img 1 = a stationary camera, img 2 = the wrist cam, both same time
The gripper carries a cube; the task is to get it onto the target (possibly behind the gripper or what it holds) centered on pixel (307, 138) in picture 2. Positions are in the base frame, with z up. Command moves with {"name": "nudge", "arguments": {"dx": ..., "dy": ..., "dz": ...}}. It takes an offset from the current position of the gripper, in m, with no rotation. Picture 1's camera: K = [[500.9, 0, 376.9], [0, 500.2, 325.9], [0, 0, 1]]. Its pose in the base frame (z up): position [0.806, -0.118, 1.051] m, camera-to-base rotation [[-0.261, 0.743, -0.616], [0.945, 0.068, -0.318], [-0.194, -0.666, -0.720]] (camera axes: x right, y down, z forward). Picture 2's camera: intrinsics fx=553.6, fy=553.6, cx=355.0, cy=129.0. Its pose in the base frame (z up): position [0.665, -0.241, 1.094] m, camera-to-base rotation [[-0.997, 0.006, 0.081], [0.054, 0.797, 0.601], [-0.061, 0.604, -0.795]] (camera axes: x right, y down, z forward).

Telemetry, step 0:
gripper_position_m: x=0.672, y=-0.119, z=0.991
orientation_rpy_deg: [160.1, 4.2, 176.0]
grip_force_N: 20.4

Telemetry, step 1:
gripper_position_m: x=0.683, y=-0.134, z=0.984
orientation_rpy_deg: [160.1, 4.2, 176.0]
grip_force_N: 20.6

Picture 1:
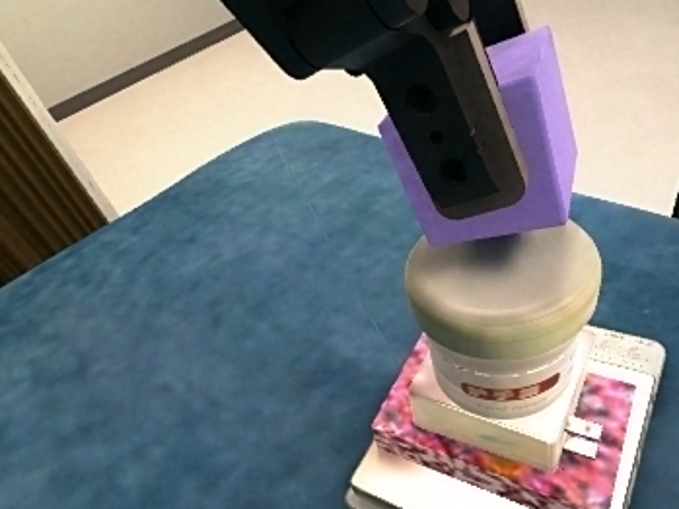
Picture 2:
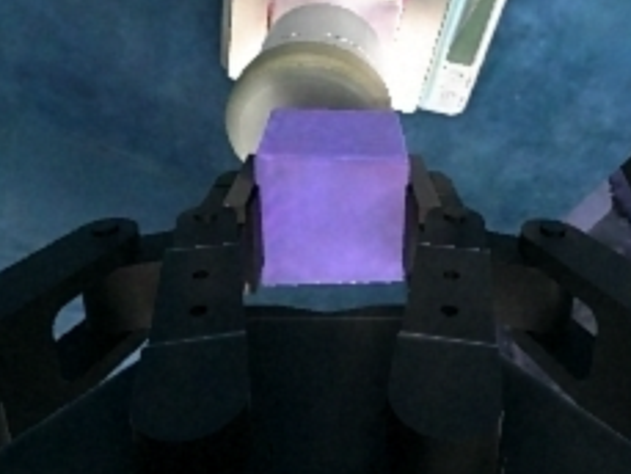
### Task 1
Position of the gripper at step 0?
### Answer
x=0.672, y=-0.119, z=0.991
